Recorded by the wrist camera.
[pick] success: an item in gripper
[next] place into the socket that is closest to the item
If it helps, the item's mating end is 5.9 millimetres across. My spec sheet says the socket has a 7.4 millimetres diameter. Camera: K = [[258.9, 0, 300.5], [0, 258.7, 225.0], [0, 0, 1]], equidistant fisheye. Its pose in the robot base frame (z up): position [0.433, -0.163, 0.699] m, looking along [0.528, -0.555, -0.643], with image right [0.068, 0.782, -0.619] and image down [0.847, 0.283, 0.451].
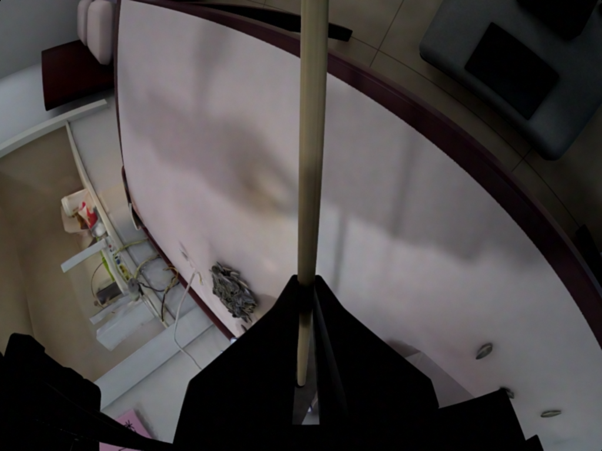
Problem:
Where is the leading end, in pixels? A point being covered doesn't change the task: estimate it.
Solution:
(301, 383)
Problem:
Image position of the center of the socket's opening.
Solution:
(299, 383)
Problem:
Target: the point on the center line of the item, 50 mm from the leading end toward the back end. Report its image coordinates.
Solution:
(302, 353)
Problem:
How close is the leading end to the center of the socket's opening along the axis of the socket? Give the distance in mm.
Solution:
Unclear at this size: probably 0 to 20 mm. A closer look would help.
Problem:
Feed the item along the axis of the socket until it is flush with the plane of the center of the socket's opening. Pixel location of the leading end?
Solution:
(300, 387)
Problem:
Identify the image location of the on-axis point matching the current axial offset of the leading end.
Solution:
(300, 379)
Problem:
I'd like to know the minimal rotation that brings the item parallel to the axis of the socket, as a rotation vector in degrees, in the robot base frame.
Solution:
[0, 2, -7]
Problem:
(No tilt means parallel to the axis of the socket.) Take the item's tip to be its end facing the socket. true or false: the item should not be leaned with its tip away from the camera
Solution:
false
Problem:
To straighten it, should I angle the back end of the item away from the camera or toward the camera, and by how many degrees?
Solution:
Toward the camera, 4 degrees
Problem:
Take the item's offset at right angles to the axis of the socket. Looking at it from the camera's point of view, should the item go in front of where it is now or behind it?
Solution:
behind
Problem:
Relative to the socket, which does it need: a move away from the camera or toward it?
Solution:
away
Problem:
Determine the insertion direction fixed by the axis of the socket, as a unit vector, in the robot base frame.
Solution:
[0.98, -0.19, 0.00]
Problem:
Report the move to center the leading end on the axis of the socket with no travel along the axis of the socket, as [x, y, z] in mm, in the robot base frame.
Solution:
[-0.4, -2.3, -2.1]
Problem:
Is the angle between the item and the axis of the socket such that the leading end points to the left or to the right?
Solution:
Right
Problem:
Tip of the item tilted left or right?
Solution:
Right
